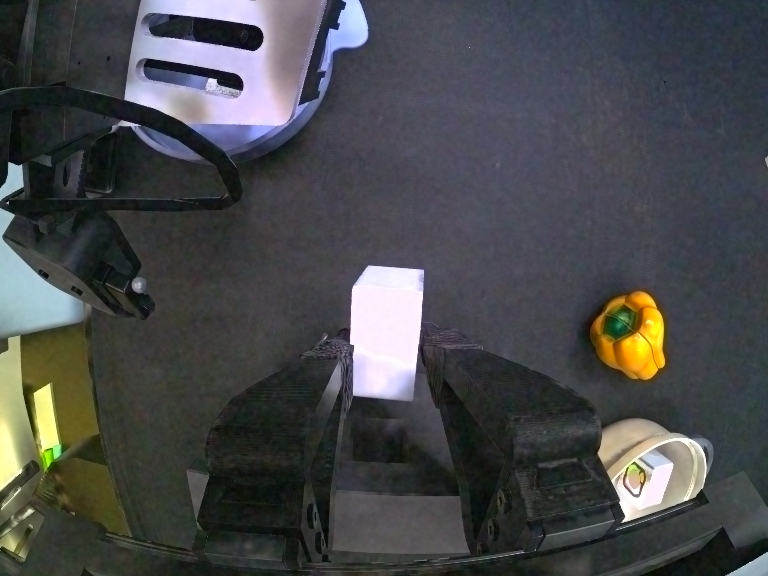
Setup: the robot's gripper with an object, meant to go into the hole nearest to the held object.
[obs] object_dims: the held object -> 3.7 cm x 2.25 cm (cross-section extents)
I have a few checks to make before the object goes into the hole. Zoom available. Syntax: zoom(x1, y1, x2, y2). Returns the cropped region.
zoom(270, 210, 570, 510)
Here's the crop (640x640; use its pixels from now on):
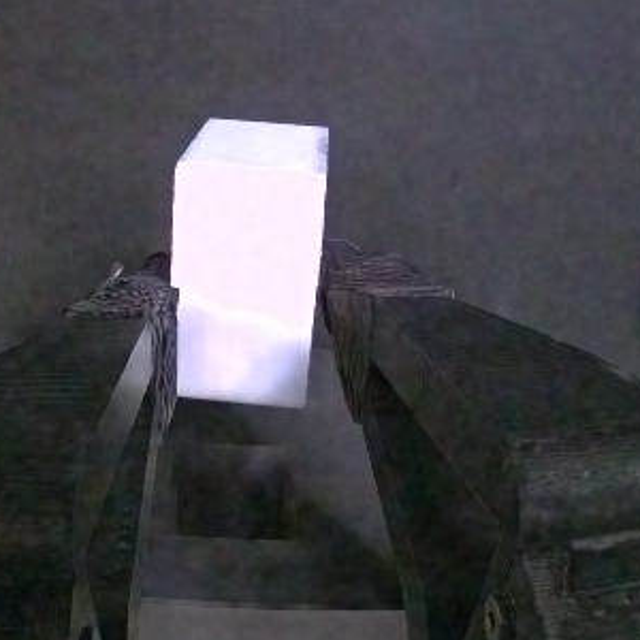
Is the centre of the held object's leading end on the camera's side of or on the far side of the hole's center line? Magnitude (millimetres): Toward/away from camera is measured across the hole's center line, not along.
Camera's side, 2.0 mm
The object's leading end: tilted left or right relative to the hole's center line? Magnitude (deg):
Left, 0.5 deg
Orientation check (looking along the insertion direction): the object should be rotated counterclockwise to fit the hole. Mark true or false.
True
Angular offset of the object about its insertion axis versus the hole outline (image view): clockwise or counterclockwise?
clockwise
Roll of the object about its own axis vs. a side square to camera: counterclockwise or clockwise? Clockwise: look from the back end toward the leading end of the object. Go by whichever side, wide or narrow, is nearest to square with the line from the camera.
Clockwise
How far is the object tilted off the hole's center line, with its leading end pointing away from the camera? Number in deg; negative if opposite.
+7.9
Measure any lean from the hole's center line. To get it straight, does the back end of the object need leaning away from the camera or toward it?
Away from the camera
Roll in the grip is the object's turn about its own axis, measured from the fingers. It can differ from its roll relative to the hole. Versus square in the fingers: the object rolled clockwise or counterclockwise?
Clockwise
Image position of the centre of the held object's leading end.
(247, 355)
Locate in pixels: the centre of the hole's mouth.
(231, 486)
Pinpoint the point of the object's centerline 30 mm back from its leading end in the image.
(257, 194)
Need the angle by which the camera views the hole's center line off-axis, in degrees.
61.8 deg
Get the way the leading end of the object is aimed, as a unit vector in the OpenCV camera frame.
[-0.06, 0.97, 0.25]
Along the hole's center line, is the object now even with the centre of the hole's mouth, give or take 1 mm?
No
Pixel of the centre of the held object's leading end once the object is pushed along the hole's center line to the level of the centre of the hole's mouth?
(239, 491)
